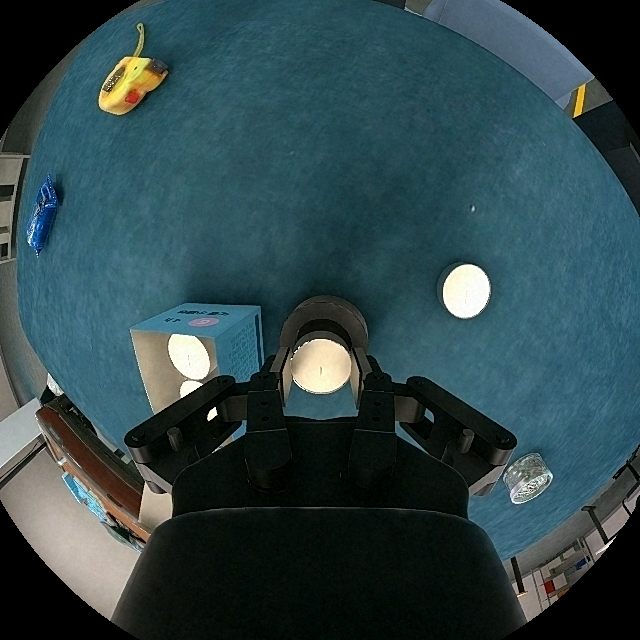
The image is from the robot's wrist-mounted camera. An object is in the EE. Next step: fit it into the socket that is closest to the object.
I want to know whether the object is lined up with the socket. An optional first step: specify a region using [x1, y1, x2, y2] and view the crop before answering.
[270, 290, 400, 420]
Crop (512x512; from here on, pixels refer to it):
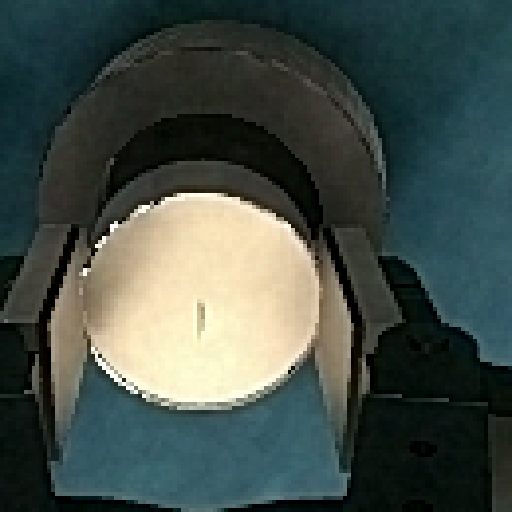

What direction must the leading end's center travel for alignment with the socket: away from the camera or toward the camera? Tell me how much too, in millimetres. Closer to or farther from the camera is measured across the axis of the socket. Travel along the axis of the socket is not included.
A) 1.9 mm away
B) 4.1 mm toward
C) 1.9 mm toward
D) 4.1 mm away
B

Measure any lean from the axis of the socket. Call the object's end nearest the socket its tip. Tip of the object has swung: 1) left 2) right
1

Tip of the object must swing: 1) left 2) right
2
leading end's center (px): (201, 265)
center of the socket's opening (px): (208, 222)
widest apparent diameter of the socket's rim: 228 px
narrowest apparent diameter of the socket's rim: 206 px
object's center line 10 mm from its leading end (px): (201, 293)
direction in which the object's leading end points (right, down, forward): [0.00, -0.30, 0.95]
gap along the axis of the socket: 8.4 mm
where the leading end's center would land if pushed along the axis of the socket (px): (208, 244)
